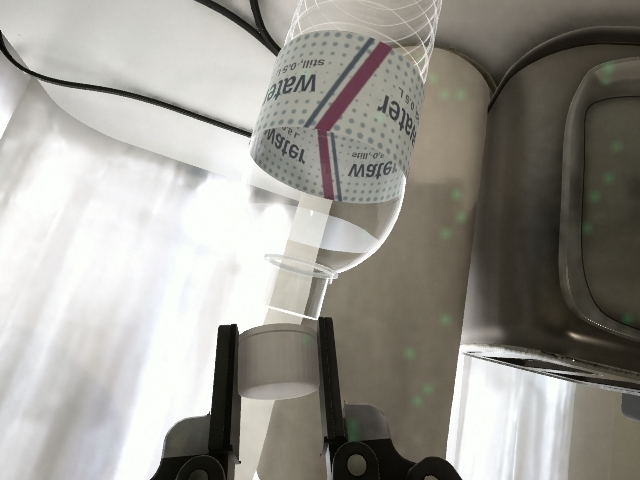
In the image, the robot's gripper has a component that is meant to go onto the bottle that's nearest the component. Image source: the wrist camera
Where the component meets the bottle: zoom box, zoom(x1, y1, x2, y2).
zoom(190, 260, 330, 400)
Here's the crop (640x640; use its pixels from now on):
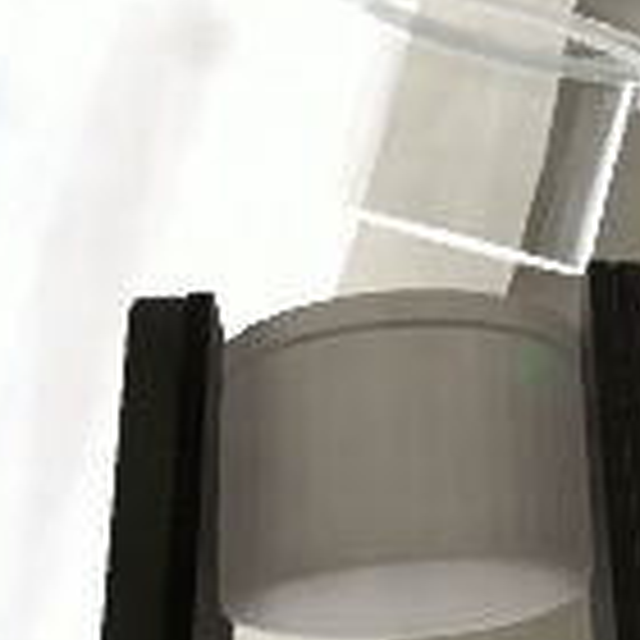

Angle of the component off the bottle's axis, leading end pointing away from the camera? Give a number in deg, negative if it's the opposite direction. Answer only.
22

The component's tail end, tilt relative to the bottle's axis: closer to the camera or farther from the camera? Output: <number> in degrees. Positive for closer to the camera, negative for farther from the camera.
22

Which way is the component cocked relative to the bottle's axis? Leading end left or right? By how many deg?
17° left

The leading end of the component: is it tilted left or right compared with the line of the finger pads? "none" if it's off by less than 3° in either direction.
none

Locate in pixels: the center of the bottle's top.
(448, 239)

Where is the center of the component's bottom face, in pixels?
(400, 356)

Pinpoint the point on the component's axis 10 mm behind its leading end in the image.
(404, 487)

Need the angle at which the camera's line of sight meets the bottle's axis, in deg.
88

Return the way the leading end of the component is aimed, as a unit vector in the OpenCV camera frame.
[-0.09, -0.84, 0.54]

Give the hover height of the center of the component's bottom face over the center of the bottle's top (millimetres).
9.5

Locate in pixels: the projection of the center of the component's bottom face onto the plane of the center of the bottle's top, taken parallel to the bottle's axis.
(433, 234)

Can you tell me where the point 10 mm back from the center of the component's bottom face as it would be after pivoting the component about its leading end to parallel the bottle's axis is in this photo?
(364, 488)
